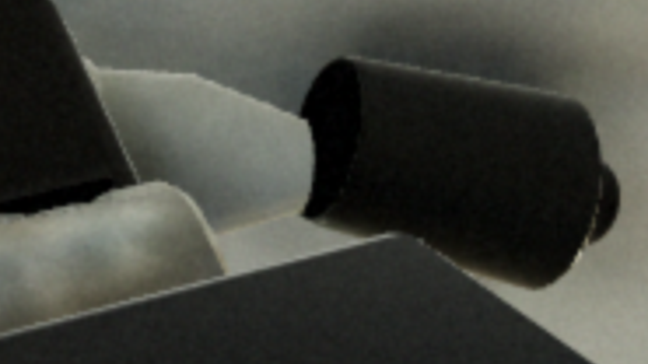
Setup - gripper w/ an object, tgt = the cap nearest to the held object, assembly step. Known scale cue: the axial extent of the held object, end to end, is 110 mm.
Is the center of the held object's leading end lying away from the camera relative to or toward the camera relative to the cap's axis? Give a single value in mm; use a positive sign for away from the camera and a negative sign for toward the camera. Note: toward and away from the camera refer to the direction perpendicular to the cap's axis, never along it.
-6.0
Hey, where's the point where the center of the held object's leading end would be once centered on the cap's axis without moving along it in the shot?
[282, 128]
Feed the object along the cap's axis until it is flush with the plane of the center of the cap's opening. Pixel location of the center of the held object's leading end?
[344, 175]
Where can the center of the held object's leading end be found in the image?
[300, 165]
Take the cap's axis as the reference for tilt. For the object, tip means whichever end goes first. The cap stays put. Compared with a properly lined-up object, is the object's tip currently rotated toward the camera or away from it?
The tip is rotated 6.4° toward the camera.
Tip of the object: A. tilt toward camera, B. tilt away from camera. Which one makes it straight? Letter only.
B
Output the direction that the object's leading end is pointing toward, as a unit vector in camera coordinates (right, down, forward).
[0.97, 0.09, 0.22]
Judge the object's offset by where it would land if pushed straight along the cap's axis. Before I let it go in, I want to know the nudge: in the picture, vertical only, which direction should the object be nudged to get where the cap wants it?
Up
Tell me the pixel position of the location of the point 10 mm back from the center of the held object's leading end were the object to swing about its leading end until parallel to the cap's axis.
[193, 140]
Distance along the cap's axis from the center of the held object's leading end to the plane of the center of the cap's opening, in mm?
4.3 mm
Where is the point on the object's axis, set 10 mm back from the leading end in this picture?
[187, 159]
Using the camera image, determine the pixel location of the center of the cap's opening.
[324, 138]
